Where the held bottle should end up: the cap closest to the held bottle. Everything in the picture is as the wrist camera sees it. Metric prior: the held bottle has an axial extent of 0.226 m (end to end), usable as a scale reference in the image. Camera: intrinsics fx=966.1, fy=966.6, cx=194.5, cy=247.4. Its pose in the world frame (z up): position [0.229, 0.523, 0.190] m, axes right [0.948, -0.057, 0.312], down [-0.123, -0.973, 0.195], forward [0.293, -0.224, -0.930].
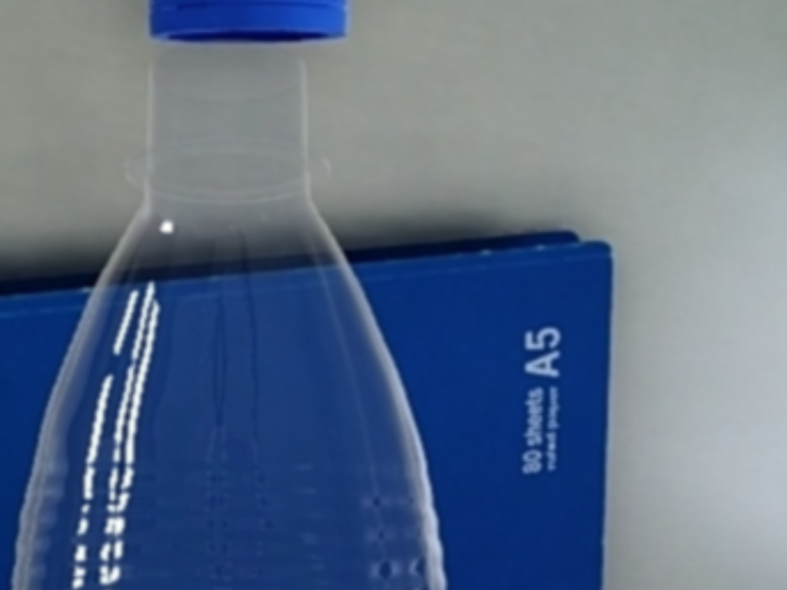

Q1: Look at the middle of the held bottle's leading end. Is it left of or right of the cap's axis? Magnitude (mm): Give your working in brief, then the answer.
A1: Leading end at (227, 72), cap at (247, 36)
Gap along the axis ≈ 5.6 mm
Pushed straight in, it lands at (227, 36)
Its miss has a component of 20.5 px left
Scale that way ≈ 6.24 px/mm
Offset = 20.5 / 6.24 = 3.3 mm
Final answer: Left, 3.3 mm
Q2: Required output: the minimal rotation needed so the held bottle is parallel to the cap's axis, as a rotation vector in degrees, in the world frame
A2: [20, -1, 7]
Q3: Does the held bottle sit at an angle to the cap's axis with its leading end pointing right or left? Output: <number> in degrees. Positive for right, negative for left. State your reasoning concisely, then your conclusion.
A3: Leading end at (227, 72)
50 mm back along its center line: (227, 384)
If it were straight, that would be at (227, 373)
The difference has a component of 1.6 px right
At about 6.29 px/mm, that's 1.6 / 6.29 = 0.3 mm
Its back end leans asin(0.3 / 50) = 0° that way
Final answer: 0
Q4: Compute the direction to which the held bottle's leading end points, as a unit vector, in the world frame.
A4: [0.19, 0.90, -0.39]
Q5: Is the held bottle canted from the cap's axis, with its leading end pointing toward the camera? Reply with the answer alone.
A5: No
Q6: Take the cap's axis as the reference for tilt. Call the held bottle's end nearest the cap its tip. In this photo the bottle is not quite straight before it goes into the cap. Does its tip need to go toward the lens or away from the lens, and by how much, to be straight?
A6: Toward the lens, 21°
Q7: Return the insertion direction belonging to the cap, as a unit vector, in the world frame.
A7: [0.07, 1.00, -0.06]
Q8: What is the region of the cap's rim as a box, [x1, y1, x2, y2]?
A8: [166, 30, 329, 42]
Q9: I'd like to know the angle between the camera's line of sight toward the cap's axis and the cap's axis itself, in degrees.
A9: 86 degrees
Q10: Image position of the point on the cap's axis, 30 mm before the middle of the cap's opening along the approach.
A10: (247, 222)
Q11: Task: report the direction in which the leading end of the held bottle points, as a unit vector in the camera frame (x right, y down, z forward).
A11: [0.01, -0.98, 0.22]
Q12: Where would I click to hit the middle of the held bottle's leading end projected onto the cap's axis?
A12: (247, 71)
